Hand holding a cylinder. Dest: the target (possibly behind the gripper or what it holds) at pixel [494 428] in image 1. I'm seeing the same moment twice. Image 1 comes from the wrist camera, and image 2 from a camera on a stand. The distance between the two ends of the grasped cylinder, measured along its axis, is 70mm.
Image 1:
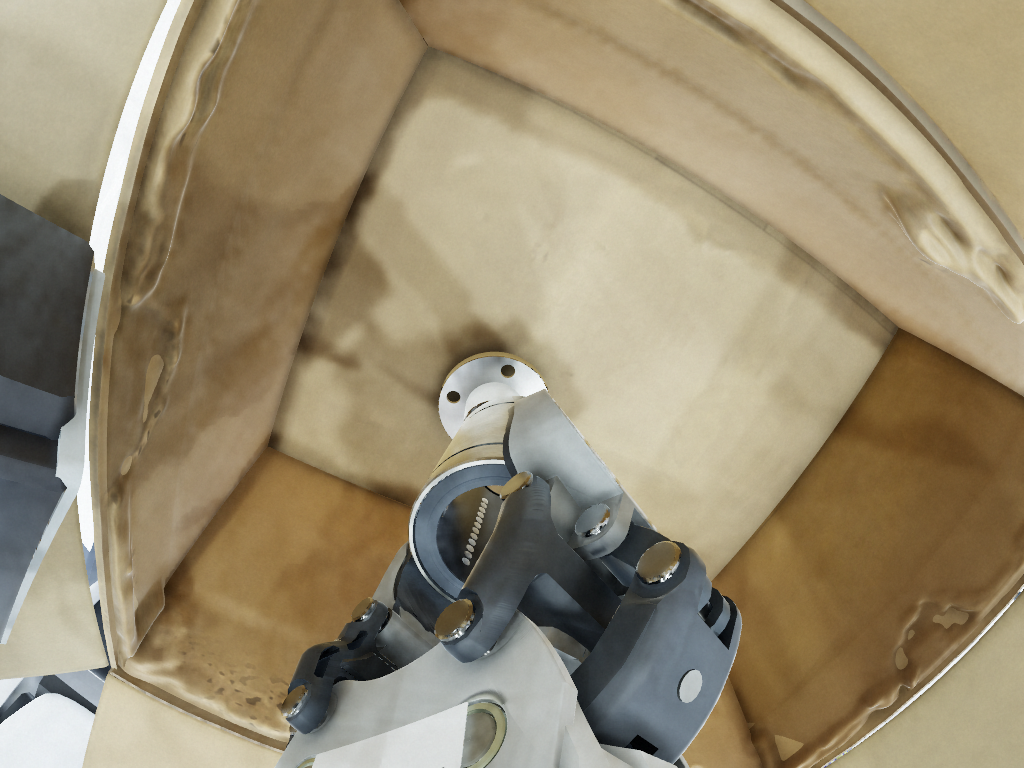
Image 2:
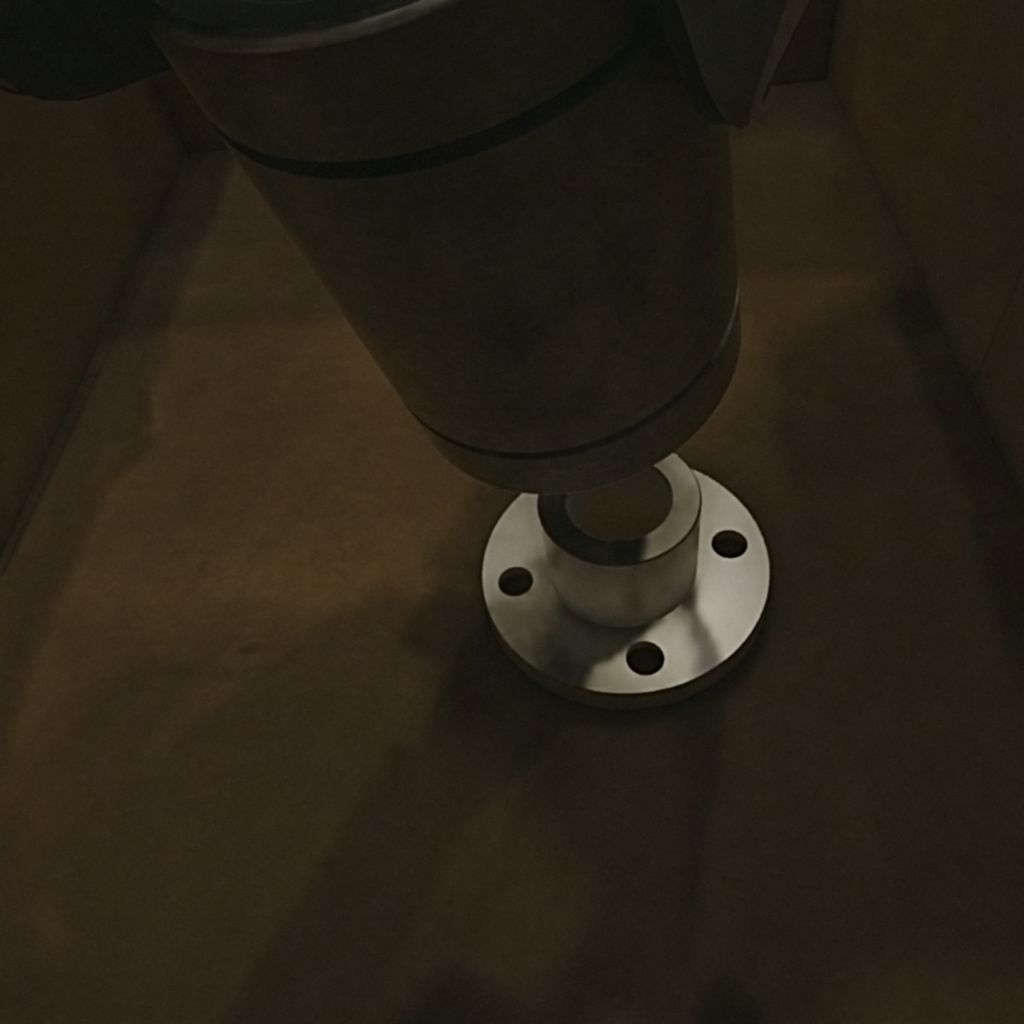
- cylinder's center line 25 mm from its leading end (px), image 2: (527, 230)
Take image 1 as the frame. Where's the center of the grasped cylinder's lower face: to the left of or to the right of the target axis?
right
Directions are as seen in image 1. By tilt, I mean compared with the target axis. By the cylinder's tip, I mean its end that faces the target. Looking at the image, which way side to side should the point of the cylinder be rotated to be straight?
Left
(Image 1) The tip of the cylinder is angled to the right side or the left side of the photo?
It is angled to the right side.
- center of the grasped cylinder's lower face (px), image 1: (516, 457)
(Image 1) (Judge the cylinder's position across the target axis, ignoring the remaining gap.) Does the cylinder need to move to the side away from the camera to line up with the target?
Yes
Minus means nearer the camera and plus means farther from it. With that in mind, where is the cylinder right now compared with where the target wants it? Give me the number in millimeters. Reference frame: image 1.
-2 mm
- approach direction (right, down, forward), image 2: [0.14, 0.61, 0.78]
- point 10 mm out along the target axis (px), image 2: (615, 459)
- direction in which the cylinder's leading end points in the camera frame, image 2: [0.27, 0.44, 0.86]
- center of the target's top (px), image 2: (617, 497)
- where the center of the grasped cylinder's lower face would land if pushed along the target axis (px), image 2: (581, 467)
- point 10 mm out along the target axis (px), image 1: (494, 439)
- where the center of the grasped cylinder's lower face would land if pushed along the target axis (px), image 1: (515, 424)
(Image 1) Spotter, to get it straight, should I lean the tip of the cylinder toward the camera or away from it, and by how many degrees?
Toward the camera, 12°
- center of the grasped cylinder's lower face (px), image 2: (568, 348)
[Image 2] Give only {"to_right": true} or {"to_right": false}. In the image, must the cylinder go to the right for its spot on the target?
{"to_right": true}
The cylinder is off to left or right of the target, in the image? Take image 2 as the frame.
Left
